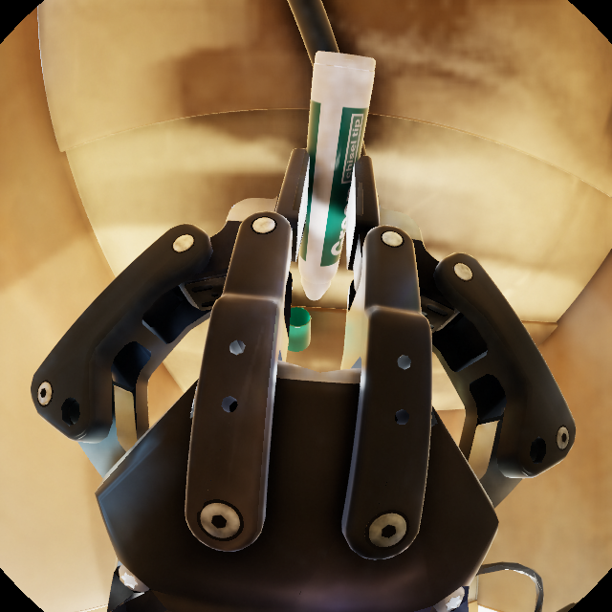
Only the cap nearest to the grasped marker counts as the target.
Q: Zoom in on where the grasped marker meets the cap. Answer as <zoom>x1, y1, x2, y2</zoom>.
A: <zoom>240, 220, 440, 420</zoom>
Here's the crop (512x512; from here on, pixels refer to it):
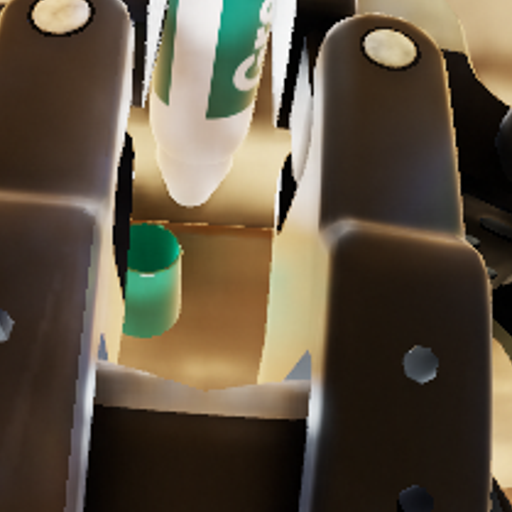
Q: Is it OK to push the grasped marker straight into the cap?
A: Not yet. Swing the grasped marker's back end 6° away from the camera, pivoting on its leading end. Move the grasped marker 7.9 mm left and 4.9 mm away from the camera. Then guide it straight in.
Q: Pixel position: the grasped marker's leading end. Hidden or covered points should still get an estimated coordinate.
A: (189, 190)
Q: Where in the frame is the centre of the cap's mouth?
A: (146, 247)
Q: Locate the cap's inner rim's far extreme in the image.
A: (149, 224)
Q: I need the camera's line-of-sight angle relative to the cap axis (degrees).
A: 41°
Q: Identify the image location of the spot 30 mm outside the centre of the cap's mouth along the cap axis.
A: (154, 147)
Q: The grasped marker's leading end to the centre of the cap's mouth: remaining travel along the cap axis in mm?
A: 23.8 mm
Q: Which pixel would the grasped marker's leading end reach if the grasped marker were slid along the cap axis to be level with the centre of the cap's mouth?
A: (179, 267)
